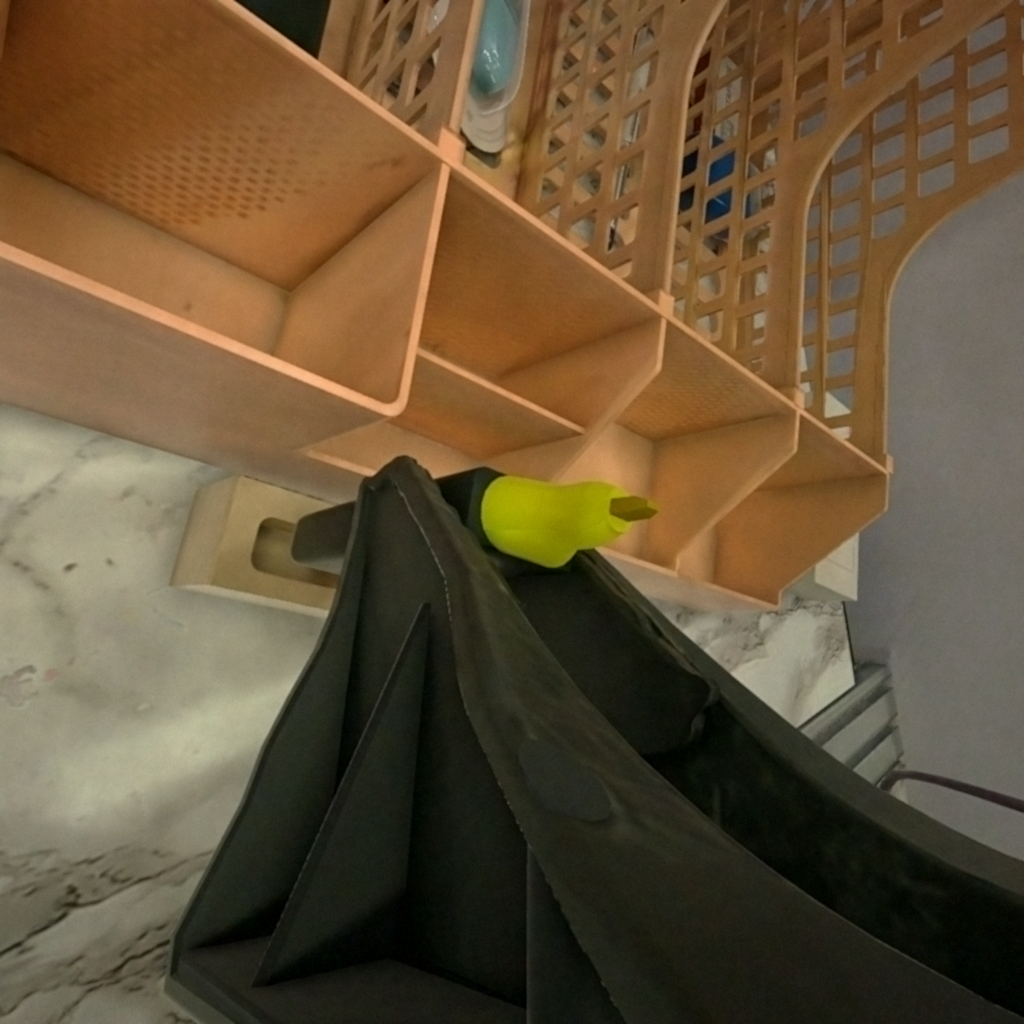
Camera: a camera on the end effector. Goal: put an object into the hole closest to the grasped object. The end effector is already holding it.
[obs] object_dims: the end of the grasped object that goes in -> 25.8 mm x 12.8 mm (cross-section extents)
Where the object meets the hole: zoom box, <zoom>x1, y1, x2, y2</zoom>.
<zoom>90, 260, 600, 770</zoom>
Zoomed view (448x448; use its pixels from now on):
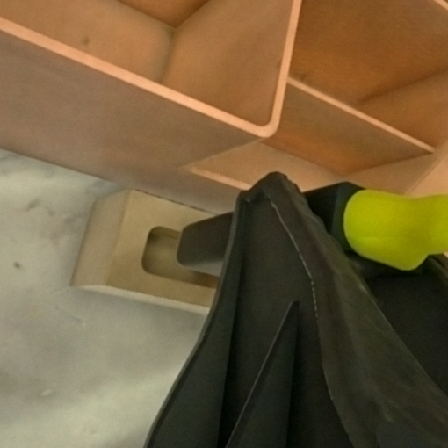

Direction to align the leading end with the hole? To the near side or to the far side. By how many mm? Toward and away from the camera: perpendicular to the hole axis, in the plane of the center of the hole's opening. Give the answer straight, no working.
2.7 mm to the near side

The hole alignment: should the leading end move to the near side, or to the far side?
Near side

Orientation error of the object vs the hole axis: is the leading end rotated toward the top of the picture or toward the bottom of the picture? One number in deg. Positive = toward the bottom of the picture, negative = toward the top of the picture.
1

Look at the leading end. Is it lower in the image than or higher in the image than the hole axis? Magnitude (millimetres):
0.3 mm higher

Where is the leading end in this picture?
(215, 254)

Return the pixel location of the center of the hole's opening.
(188, 258)

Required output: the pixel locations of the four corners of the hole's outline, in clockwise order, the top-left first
(150, 222), (234, 247), (224, 291), (138, 271)

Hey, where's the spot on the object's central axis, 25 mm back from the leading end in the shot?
(259, 248)

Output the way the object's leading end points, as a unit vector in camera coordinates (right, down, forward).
[-0.65, 0.11, 0.75]

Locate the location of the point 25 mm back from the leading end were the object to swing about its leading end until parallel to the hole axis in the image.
(260, 249)

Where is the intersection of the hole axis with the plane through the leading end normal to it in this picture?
(206, 256)

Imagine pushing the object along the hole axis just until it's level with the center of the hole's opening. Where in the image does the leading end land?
(197, 256)
